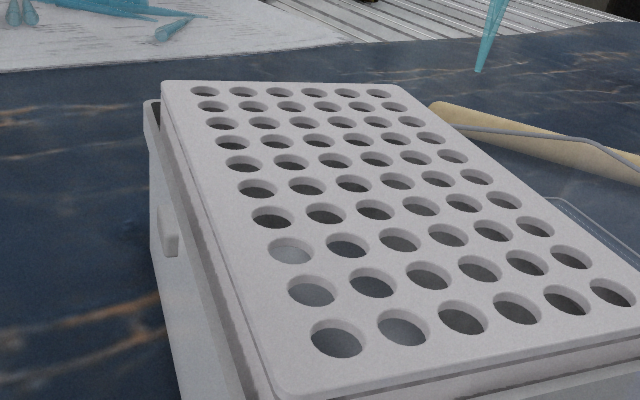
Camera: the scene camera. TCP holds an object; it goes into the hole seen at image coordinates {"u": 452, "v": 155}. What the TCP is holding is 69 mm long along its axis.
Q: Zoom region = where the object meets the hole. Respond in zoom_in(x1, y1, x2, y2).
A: zoom_in(350, 0, 570, 220)
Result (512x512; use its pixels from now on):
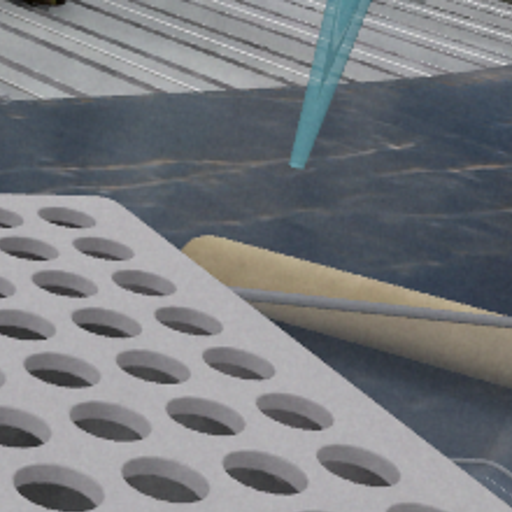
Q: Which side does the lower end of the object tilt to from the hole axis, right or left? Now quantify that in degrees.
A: Left, 1 deg
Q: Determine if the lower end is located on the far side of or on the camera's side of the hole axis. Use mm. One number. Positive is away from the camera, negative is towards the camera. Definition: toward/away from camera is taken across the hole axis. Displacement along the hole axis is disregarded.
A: 7.8
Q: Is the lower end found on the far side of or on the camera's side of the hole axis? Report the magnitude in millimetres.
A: Far side, 7.8 mm
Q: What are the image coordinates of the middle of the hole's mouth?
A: [238, 362]
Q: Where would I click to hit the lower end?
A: [296, 165]
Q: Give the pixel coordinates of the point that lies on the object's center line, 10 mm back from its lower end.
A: [326, 70]
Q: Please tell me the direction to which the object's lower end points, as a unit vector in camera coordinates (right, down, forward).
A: [-0.15, 0.84, 0.52]
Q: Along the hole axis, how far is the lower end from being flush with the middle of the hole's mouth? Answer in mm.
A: 19.6 mm
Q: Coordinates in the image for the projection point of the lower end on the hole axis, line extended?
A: [290, 185]
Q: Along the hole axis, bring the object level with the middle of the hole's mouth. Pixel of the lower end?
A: [246, 336]
